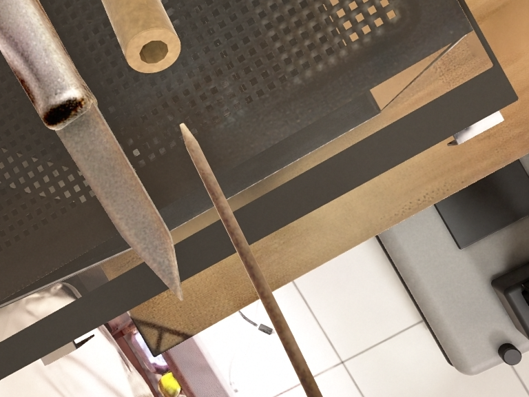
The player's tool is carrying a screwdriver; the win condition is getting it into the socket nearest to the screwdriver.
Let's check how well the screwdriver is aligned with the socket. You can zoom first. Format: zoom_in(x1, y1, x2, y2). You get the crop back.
zoom_in(70, 10, 260, 200)
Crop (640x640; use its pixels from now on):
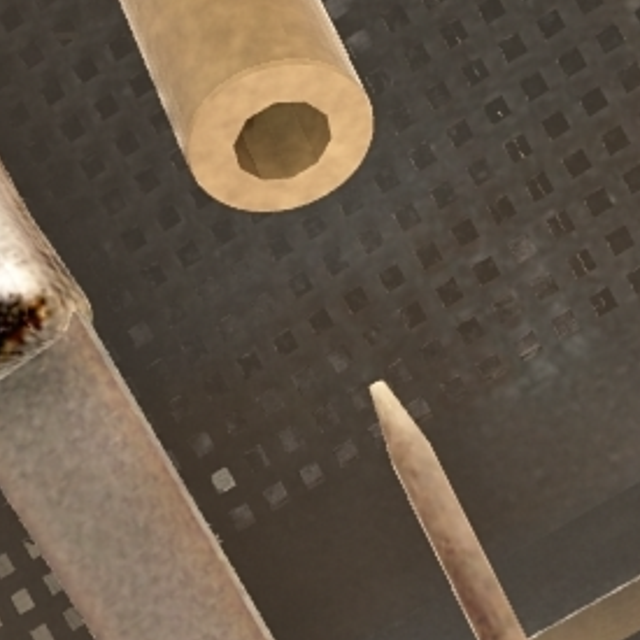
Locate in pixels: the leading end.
[377, 385]
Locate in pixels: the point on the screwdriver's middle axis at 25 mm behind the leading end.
[484, 606]
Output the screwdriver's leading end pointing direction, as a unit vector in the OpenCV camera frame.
[-0.45, -0.87, 0.21]
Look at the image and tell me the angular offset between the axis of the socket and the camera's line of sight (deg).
46°
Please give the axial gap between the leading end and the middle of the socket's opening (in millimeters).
25.6 mm
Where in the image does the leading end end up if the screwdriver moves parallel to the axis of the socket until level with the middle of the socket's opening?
[293, 197]
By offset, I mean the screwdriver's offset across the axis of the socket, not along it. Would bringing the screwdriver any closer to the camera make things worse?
No
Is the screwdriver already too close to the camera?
No
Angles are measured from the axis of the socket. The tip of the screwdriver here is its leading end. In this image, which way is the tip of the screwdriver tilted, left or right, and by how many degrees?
Left, 2 degrees
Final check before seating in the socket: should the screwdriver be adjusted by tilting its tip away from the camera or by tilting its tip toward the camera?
It should be adjusted by tilting its tip 9° away from the camera.
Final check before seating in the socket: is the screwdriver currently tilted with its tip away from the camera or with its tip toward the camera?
It is tilted with its tip 9° toward the camera.
